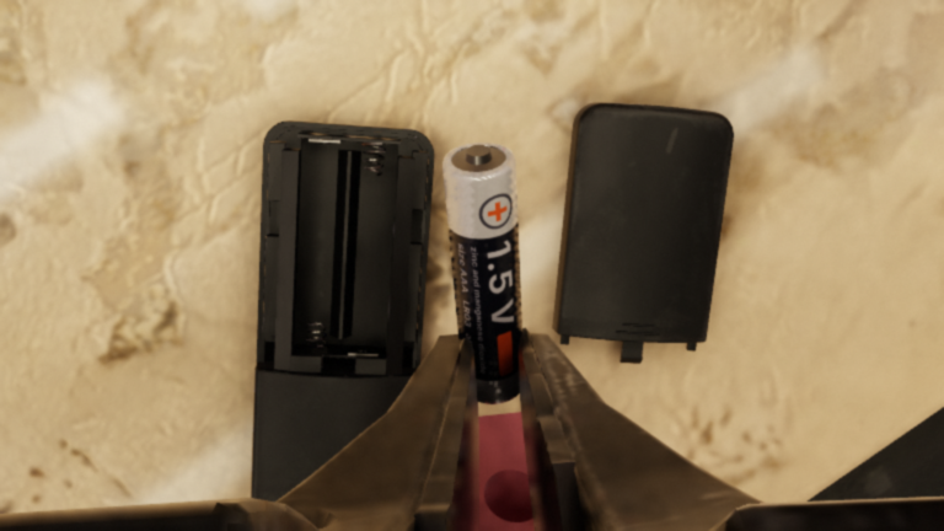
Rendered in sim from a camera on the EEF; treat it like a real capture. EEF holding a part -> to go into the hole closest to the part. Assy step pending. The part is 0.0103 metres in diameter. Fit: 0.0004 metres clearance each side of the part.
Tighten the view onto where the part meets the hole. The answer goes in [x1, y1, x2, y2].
[190, 41, 680, 531]
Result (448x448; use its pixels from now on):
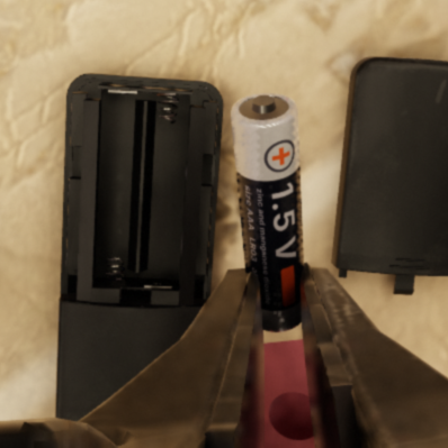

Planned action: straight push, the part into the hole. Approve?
No. Swing the part's tail end 13° right and 4° toward the camera, pivoting on its leading end. Shift the part 8.4 mm right and 3.6 mm toward the camera. Then guide it straight in.

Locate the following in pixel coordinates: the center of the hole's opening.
(296, 415)

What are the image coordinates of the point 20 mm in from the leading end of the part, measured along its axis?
(271, 227)

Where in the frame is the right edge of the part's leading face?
(305, 316)

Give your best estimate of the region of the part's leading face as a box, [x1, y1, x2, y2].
[249, 294, 305, 333]

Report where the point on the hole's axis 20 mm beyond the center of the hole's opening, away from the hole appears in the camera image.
(314, 354)

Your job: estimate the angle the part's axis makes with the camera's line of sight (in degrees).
47

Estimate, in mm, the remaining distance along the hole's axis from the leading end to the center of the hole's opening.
24.1 mm

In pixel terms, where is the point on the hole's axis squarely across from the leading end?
(318, 341)

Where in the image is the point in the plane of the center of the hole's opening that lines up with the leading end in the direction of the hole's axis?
(259, 389)

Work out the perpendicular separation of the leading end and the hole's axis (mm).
9.2
